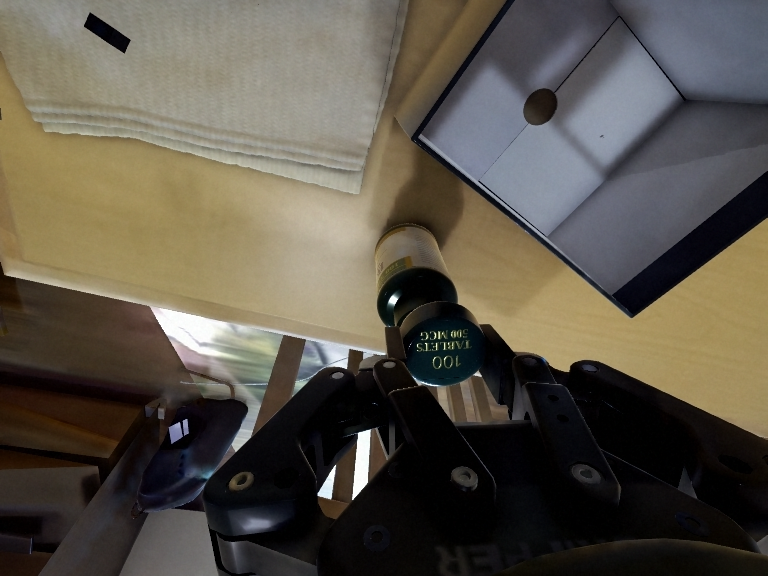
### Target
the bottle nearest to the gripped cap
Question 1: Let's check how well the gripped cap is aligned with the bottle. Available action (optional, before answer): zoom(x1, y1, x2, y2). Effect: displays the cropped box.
zoom(370, 250, 520, 400)
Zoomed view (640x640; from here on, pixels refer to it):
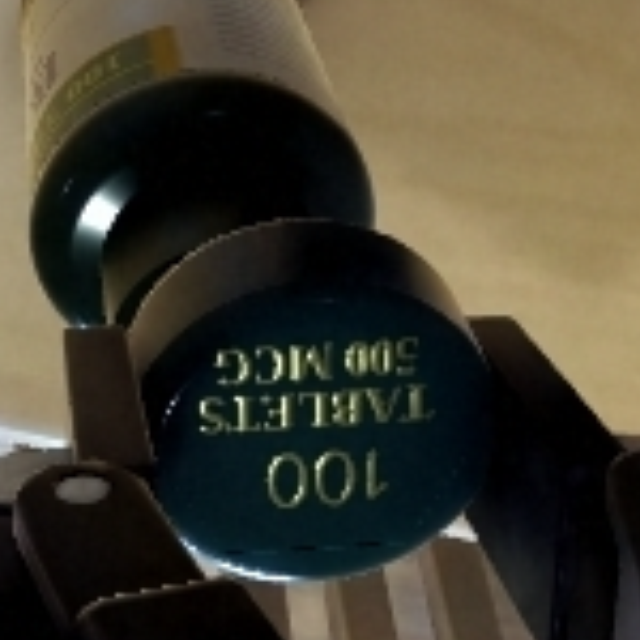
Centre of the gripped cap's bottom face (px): x=293, y=364
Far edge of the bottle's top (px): x=249, y=425
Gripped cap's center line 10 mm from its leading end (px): x=307, y=418
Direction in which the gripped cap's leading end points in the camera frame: [0.00, -0.46, 0.89]
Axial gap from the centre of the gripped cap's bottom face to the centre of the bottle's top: 20 mm
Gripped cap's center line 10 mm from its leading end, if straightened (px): x=310, y=423
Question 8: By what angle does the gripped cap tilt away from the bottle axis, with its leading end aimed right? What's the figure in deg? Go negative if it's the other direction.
1
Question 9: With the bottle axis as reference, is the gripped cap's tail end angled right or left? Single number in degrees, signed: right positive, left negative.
-1
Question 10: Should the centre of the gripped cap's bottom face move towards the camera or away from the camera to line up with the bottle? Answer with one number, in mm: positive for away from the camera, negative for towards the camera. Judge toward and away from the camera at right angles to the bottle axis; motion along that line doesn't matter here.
11
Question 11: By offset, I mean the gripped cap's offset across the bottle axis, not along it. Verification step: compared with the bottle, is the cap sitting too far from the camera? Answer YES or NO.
NO
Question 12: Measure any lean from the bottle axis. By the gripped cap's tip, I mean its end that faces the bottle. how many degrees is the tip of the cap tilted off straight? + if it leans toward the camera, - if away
-4°
